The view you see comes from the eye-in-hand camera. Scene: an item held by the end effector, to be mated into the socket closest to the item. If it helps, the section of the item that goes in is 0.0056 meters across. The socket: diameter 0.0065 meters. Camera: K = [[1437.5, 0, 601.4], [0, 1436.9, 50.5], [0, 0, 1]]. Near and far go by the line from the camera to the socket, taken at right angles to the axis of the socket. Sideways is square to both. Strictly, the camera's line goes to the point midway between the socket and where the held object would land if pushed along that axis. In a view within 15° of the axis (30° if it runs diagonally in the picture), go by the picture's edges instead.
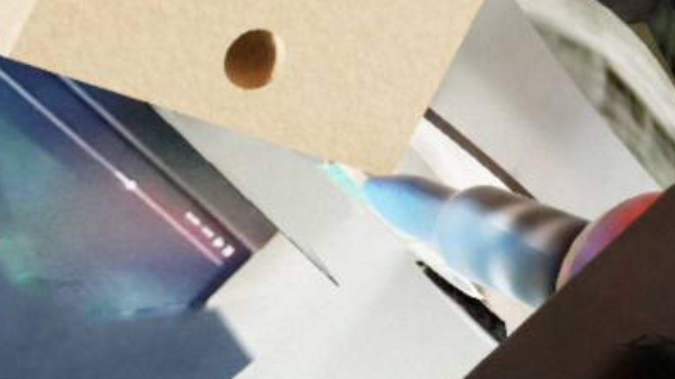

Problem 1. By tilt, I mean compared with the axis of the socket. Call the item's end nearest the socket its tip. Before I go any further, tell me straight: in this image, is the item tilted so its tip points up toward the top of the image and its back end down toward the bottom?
No

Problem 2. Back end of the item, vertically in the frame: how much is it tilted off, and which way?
12°, up

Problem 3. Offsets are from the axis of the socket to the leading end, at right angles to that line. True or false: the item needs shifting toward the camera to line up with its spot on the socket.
True

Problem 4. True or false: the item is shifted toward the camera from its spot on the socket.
False

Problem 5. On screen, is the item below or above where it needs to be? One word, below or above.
below

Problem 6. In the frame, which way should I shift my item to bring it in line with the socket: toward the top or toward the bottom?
top
